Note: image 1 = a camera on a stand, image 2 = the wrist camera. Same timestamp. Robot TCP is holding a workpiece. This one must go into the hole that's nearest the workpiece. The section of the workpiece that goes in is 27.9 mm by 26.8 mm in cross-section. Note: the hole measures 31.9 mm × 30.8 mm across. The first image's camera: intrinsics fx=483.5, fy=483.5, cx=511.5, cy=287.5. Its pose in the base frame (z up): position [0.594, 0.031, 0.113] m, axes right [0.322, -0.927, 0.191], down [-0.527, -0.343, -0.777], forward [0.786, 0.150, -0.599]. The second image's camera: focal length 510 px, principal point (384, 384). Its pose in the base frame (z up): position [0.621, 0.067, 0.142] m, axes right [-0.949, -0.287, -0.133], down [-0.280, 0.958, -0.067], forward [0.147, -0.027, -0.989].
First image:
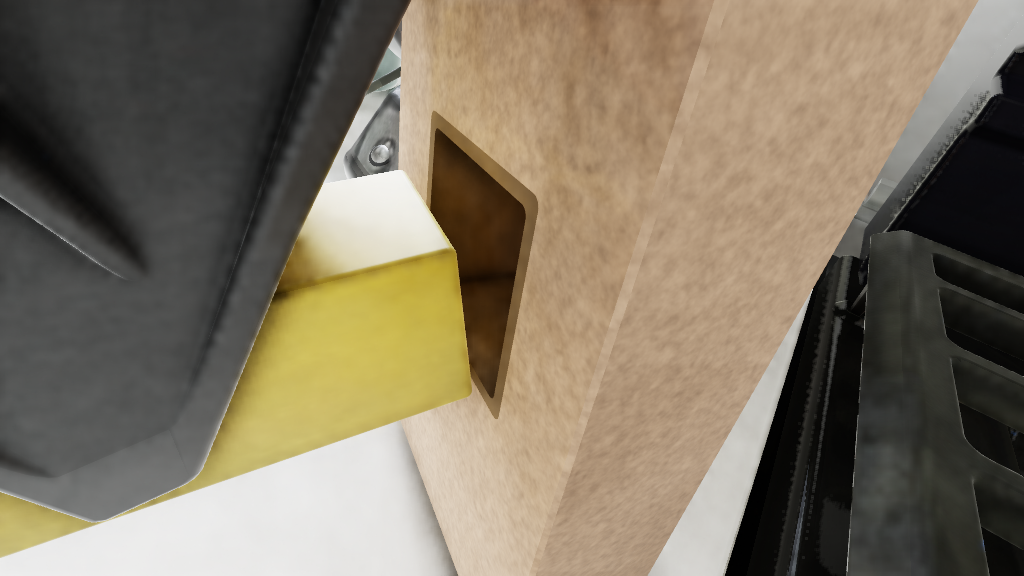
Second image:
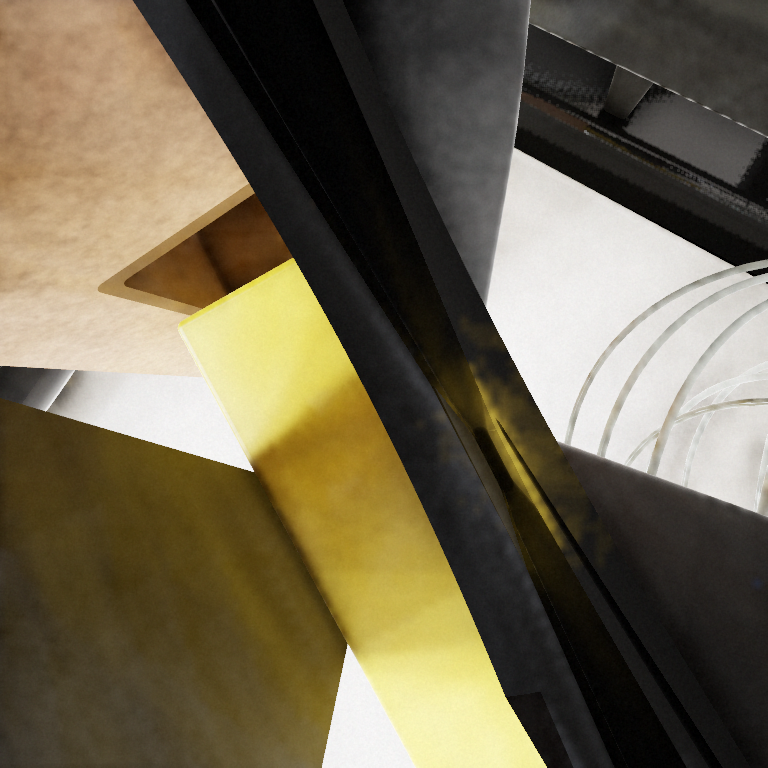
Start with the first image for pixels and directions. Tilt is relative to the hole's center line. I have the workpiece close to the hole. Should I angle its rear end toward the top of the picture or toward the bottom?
Top
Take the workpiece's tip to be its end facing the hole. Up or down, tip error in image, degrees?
Up 7.6°
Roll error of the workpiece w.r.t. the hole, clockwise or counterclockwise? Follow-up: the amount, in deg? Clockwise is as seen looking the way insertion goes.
counterclockwise, 0.3°
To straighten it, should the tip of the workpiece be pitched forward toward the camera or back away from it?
The tip should be pitched back away from the camera.
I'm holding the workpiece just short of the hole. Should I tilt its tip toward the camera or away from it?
Away from the camera.
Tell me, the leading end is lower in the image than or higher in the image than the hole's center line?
lower
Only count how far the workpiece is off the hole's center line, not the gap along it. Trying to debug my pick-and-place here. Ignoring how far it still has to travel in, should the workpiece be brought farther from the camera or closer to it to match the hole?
Closer
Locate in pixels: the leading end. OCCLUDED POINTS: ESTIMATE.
(438, 278)
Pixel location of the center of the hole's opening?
(462, 257)
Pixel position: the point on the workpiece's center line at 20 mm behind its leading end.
(306, 313)
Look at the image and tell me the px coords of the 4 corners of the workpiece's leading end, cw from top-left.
(404, 166), (458, 249), (474, 398), (426, 296)
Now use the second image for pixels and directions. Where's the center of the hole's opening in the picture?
(277, 250)
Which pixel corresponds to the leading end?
(290, 280)
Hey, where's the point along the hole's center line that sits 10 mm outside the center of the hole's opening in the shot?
(308, 309)
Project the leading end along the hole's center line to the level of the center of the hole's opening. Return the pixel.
(281, 263)
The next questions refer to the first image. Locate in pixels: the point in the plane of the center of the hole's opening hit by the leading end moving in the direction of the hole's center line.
(456, 276)
